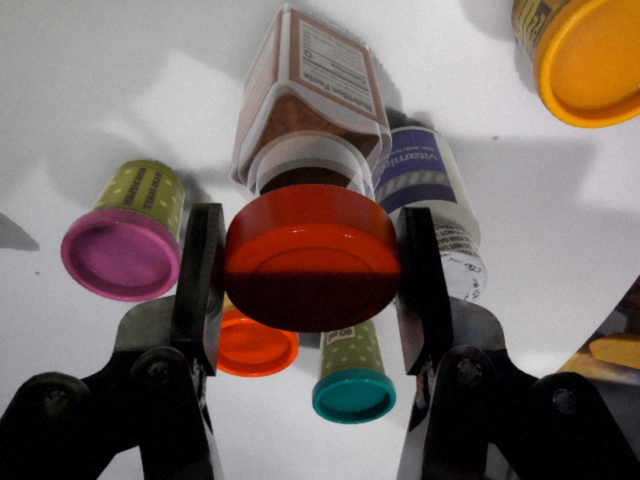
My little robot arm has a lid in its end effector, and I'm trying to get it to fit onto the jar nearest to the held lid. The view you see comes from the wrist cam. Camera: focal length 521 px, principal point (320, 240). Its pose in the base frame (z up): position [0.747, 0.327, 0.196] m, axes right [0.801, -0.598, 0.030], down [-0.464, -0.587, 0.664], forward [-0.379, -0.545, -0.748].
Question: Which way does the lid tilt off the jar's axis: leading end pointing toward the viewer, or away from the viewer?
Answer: Toward
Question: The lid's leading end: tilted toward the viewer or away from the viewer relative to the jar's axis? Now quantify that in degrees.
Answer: 7° toward
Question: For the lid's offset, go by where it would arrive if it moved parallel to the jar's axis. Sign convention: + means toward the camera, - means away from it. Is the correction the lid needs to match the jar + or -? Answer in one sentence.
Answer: The correction is -.
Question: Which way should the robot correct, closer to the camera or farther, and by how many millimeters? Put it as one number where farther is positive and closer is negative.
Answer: +3 mm
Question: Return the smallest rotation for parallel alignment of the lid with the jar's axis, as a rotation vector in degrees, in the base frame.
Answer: [-6, 4, 0]
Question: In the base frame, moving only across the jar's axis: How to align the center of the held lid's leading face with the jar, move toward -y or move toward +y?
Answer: -y
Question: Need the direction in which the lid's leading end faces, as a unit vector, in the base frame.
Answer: [0.08, 0.10, -0.99]
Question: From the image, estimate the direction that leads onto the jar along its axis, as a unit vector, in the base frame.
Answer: [0.00, 0.00, -1.00]
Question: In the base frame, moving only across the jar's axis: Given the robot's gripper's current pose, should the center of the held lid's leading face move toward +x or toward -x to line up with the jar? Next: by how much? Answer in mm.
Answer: 2 mm -x
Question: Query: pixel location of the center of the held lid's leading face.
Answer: (311, 245)
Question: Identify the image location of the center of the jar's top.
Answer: (310, 215)
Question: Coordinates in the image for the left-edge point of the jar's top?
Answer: (243, 216)
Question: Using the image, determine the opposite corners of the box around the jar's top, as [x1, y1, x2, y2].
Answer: [244, 158, 376, 262]
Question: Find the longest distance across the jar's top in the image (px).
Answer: 132
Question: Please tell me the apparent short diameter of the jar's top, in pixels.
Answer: 103
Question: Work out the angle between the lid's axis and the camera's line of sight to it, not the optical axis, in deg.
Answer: 50
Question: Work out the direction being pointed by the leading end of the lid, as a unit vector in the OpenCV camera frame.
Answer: [-0.03, -0.75, 0.66]
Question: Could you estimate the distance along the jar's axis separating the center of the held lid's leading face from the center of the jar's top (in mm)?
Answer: 16
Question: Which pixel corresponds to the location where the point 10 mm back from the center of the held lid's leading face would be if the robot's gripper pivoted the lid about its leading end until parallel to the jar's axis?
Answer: (312, 272)
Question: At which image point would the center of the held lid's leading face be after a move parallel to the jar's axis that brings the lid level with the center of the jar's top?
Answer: (310, 207)
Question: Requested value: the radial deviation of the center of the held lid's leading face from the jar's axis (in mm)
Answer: 3
